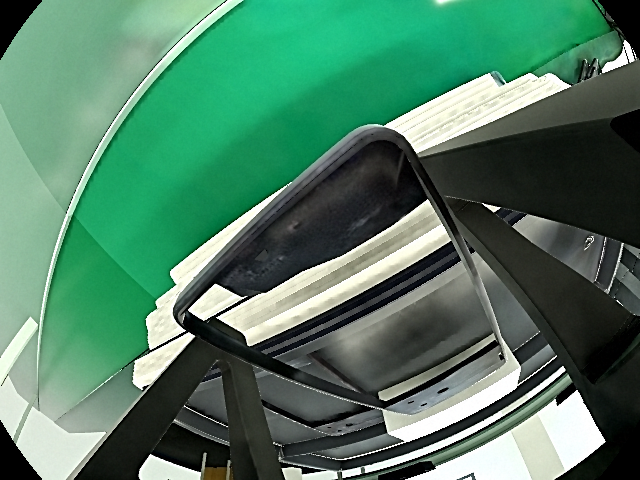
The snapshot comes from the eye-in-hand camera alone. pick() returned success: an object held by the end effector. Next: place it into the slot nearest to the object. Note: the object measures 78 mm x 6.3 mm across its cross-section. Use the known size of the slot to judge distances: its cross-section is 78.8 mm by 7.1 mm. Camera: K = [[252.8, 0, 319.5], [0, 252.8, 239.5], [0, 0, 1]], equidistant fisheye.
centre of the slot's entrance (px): [454, 390]
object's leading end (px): [458, 389]
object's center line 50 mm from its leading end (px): [437, 375]
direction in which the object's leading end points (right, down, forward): [0.65, 0.60, 0.46]
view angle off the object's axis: 17°
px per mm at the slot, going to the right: 1.3
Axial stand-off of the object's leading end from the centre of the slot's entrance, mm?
Can't tell exactly at this size: roughly 7 to 29 mm. A closer look would help.
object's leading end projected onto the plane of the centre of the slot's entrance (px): [461, 396]
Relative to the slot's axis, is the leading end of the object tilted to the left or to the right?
right
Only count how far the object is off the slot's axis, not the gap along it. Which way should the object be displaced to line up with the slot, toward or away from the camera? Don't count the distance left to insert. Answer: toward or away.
away
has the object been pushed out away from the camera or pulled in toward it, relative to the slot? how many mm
pulled in toward the camera, 8.1 mm
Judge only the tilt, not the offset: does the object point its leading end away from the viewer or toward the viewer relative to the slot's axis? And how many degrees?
away, 4°
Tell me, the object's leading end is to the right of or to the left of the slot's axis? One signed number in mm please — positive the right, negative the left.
3.1
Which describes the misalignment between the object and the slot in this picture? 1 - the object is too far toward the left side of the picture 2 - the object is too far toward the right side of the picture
2
